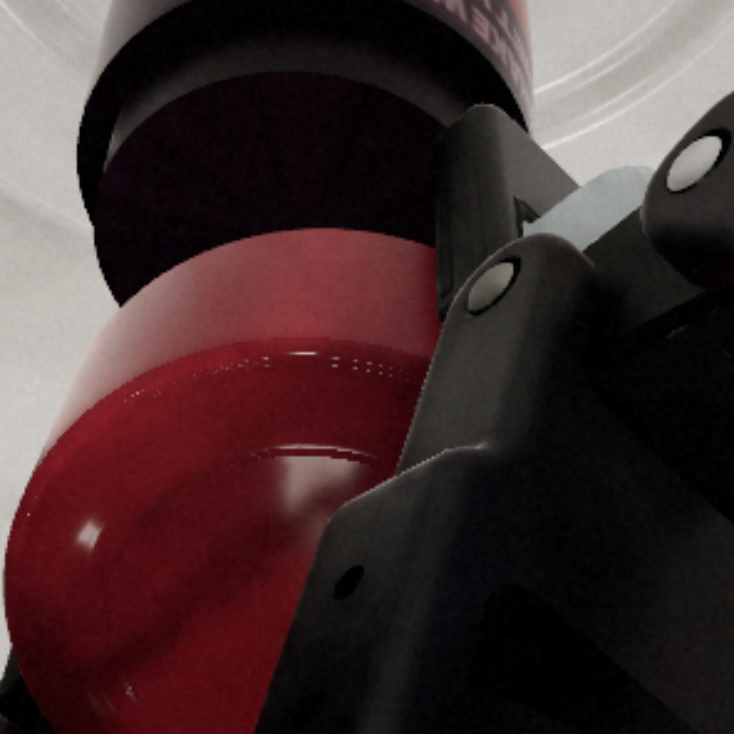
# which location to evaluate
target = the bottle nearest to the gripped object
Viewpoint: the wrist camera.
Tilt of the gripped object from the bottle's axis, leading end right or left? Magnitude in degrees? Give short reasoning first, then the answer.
Leading end at (333, 479)
10 mm back along its center line: (324, 542)
If it were straight, that would be at (327, 563)
The difference has a component of 4.8 px left
At about 11.76 px/mm, that's 4.8 / 11.76 = 0.4 mm
Its rear end leans asin(0.4 / 10) = 2° that way, so its leading end points right
Answer: 2° right
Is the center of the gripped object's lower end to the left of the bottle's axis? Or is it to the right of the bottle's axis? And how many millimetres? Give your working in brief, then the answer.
Leading end at (333, 479), bottle at (298, 245)
Gap along the axis ≈ 31.0 mm
Pushed straight on, it lands at (349, 265)
Its miss has a component of 52.6 px right
Scale that way ≈ 9.75 px/mm
Offset = 52.6 / 9.75 = 5.4 mm
Answer: 5.4 mm right
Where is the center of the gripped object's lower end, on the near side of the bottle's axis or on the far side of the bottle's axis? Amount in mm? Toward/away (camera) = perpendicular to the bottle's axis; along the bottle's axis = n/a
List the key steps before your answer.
Leading end at (333, 479), bottle at (298, 245)
Gap along the axis ≈ 31.0 mm
Pushed straight on, it lands at (349, 265)
Its miss has a component of 15.6 px to the far side
Scale that way ≈ 7.66 px/mm
Offset = 15.6 / 7.66 = 2.0 mm
Answer: 2.0 mm to the far side
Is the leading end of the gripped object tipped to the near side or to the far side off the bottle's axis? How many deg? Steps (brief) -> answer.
If it were straight, the gripped object would be seen about 45° from end-on
It's seen about 32° from end-on
Its rear end leans 45 - 32 = 13° to the near side, so its leading end points to the far side
Answer: 13° to the far side
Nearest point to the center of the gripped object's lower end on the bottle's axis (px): (275, 458)
